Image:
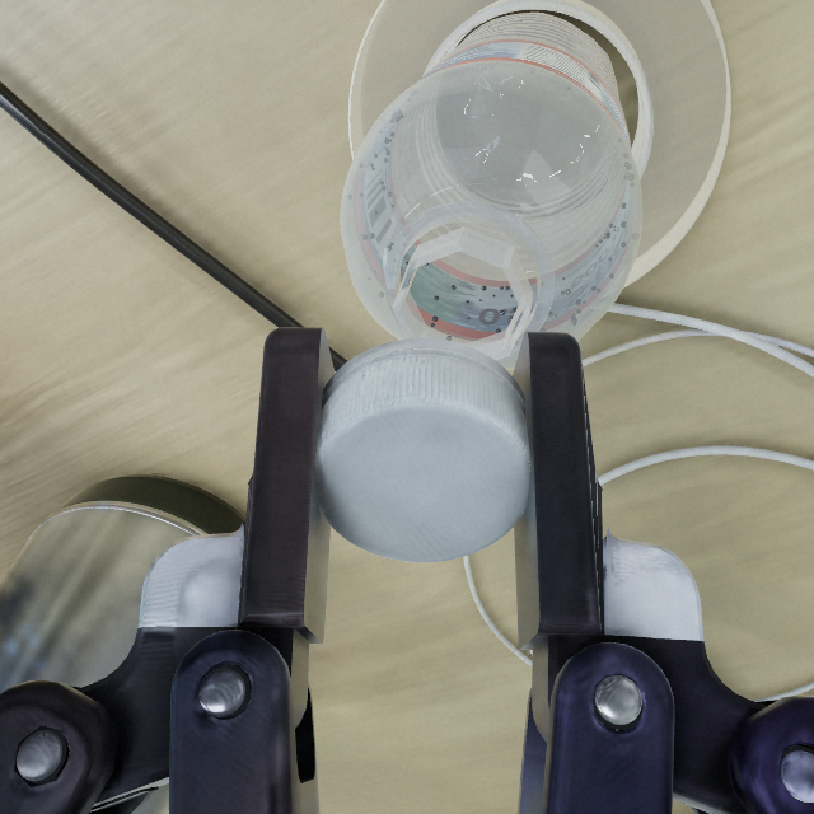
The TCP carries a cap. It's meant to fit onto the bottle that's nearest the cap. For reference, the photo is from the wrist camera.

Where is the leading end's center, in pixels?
(422, 428)
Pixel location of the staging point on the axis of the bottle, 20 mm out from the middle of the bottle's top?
(442, 363)
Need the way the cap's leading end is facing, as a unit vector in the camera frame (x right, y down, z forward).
[0.02, -0.61, 0.80]
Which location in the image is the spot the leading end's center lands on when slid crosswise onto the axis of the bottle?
(426, 413)
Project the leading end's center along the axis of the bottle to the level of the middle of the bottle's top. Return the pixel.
(456, 322)
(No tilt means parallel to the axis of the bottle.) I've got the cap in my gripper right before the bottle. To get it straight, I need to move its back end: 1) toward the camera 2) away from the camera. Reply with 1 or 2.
1
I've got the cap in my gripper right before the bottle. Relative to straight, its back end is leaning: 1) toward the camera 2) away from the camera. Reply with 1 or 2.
2
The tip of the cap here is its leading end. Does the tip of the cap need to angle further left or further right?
Further right
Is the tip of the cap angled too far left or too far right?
Too far left
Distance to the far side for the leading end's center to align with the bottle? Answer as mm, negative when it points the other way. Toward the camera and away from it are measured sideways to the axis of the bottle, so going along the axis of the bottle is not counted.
-2
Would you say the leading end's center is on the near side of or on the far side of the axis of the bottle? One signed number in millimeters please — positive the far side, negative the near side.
2
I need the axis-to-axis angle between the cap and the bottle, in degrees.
12
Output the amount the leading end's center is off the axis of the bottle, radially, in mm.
2
